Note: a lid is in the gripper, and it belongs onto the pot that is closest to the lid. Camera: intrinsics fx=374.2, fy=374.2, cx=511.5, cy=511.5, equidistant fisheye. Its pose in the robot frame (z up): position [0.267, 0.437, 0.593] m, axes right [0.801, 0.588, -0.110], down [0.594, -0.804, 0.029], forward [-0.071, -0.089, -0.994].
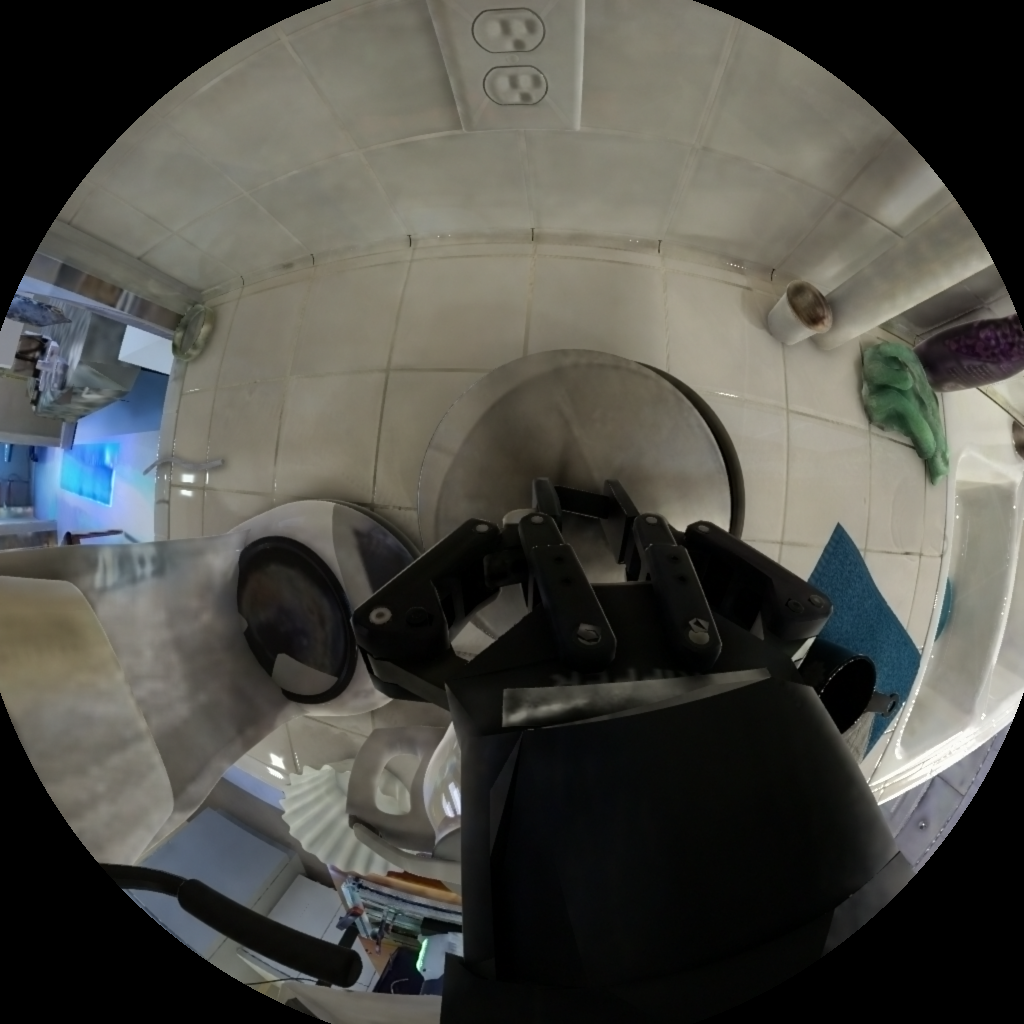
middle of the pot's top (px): [613, 503]
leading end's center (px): [576, 504]
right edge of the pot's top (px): [747, 504]
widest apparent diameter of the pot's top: 291 px
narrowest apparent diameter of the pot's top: 281 px
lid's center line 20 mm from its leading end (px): [578, 503]
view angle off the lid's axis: 3.0°
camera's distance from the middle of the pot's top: 21.4 cm
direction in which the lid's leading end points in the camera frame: [0.12, 0.00, 0.99]
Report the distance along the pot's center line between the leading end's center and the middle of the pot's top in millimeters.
Hard to tell when looking along the axis: roughly 0 to 21 mm. A look from the side would settle it.
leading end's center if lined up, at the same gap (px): [617, 503]
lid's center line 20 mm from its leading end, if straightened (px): [579, 505]
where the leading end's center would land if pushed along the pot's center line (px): [575, 504]
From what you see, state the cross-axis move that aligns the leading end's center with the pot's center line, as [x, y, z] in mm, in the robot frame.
[17.1, 13.4, 0.0]
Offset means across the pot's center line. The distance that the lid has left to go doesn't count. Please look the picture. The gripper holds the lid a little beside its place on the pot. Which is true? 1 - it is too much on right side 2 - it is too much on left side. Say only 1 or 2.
2
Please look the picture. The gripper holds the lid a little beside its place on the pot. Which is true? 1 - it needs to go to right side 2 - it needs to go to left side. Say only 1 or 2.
1
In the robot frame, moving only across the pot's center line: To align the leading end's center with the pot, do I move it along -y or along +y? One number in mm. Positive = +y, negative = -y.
+13.4
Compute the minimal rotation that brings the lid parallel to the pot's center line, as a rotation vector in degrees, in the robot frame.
[1, 2, 0]
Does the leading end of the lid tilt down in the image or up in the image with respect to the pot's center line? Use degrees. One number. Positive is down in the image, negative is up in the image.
+1.8
